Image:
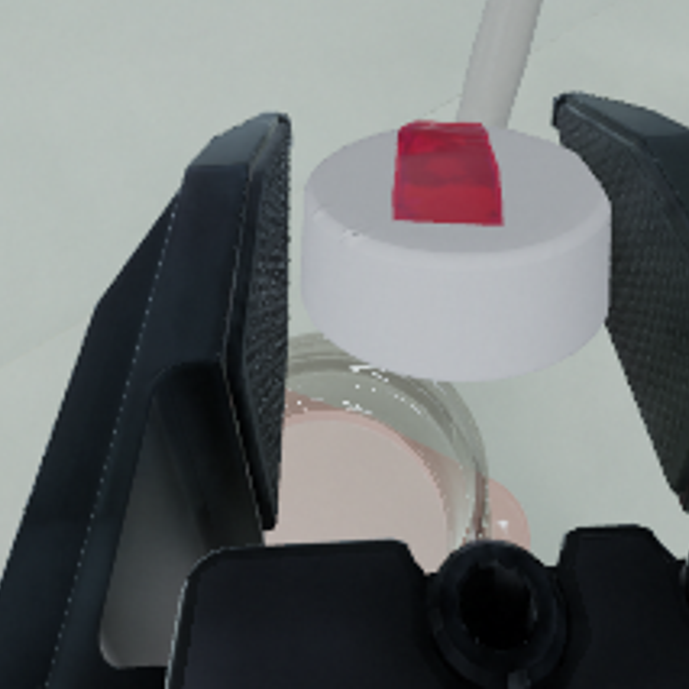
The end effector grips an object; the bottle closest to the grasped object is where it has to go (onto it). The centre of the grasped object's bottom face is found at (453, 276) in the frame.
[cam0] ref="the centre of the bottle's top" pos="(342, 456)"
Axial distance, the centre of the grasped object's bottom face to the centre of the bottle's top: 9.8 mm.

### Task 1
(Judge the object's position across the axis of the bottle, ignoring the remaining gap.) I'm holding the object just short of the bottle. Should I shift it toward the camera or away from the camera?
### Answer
I should shift it toward the camera.
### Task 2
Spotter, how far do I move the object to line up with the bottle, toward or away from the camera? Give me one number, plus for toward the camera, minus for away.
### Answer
+22.6 mm
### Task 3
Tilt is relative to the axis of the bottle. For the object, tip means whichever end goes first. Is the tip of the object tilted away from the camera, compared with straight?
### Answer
No
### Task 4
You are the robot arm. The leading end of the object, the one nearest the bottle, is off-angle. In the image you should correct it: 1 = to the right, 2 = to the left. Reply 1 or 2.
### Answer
2
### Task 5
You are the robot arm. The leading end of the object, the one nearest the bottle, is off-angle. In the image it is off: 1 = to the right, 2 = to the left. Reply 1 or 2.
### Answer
1
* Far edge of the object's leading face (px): (473, 205)
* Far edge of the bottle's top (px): (378, 334)
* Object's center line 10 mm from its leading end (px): (454, 210)
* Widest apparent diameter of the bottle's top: 308 px
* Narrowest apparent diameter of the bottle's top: 297 px
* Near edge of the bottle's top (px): (293, 626)
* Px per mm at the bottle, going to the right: 8.5
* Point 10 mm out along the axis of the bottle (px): (351, 411)
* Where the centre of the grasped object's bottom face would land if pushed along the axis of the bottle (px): (440, 321)
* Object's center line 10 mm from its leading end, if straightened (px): (468, 224)
